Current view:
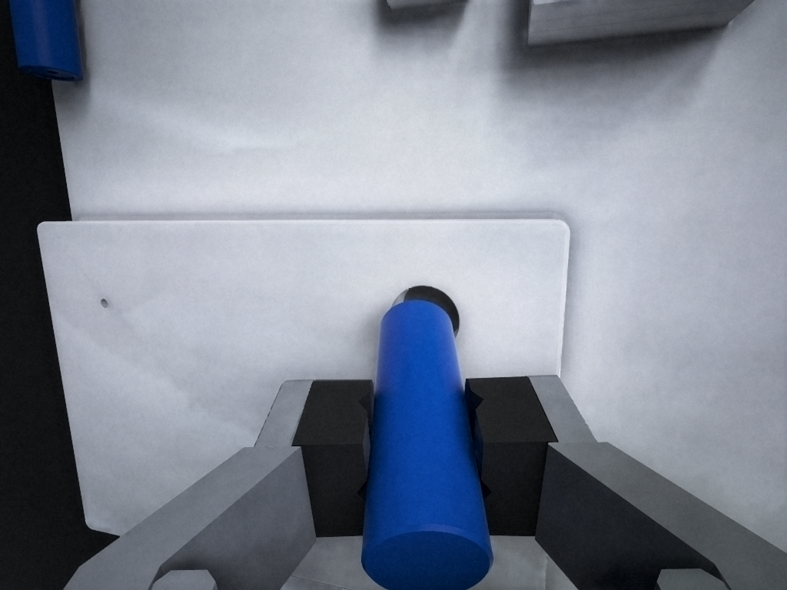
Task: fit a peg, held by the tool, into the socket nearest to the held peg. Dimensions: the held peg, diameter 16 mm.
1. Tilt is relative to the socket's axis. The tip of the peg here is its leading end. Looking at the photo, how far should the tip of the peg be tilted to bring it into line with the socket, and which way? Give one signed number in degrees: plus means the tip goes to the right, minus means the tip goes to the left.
13°

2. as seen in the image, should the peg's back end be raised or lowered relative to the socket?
it should be raised.
